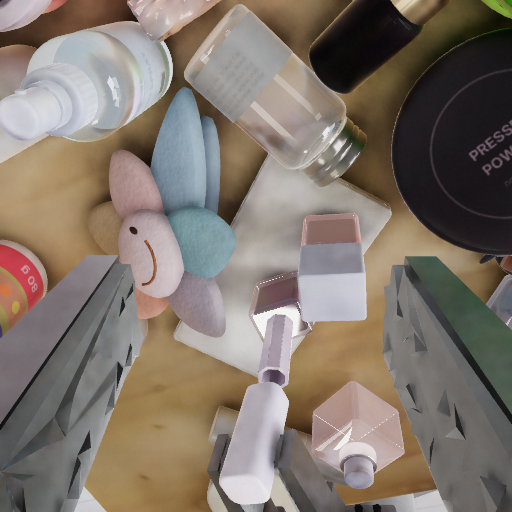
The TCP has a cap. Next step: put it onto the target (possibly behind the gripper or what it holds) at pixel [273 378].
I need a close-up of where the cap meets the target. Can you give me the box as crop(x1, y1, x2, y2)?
crop(130, 302, 340, 512)
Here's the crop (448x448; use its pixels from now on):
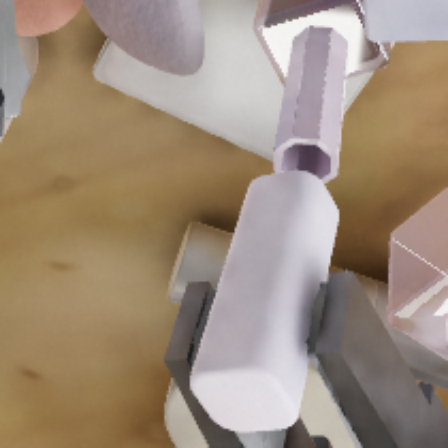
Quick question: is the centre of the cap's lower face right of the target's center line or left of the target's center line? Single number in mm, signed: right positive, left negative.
-1.3
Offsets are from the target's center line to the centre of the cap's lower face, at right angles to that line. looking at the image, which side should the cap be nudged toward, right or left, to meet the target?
right
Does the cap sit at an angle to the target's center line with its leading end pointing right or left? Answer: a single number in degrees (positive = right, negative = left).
5
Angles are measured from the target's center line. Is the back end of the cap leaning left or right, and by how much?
Left, 5°
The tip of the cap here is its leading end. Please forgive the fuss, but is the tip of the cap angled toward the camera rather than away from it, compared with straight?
Yes
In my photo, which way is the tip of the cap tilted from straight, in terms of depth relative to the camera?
Toward the camera
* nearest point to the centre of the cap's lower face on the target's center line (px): [298, 217]
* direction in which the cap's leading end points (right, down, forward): [0.21, -0.52, 0.83]
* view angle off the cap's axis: 48°
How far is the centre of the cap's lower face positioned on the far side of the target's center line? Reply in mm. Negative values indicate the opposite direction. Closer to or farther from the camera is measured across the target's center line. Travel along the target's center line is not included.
-4.0
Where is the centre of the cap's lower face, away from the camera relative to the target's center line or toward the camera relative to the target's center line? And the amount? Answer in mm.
toward, 4.0 mm
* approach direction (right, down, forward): [0.12, -0.48, 0.87]
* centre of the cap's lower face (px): [293, 201]
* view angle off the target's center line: 43°
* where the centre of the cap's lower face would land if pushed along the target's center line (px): [301, 148]
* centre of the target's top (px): [305, 163]
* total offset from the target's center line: 4.2 mm
